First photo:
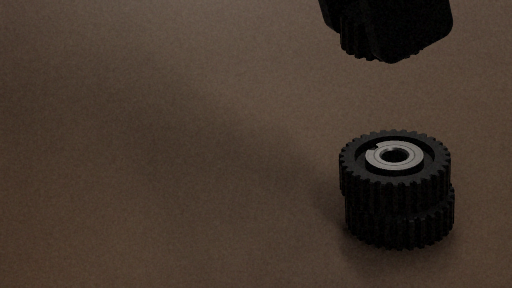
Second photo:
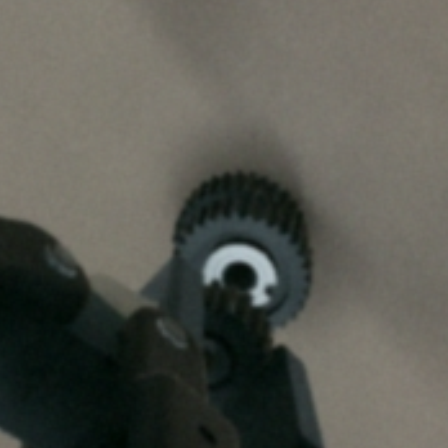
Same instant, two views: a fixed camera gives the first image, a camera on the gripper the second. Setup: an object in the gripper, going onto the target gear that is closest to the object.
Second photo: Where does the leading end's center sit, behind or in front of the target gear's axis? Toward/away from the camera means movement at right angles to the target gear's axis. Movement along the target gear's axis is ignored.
in front

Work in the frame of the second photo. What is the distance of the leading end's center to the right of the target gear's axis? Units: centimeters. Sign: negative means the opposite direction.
-0.26

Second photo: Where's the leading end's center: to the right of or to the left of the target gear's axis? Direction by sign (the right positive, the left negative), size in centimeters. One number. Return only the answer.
-0.26
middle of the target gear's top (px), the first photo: (394,155)
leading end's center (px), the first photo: (383,44)
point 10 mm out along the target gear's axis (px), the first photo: (394,125)
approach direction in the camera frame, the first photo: [0.08, 0.87, 0.49]
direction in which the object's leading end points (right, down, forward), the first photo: [0.07, 0.87, 0.50]
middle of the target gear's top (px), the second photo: (239,277)
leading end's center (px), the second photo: (213,331)
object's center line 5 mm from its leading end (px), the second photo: (208,346)
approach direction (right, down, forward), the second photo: [0.17, -0.28, 0.95]
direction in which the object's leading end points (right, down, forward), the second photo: [0.18, -0.28, 0.94]
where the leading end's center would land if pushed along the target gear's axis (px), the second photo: (239,234)
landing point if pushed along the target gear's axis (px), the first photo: (384,174)
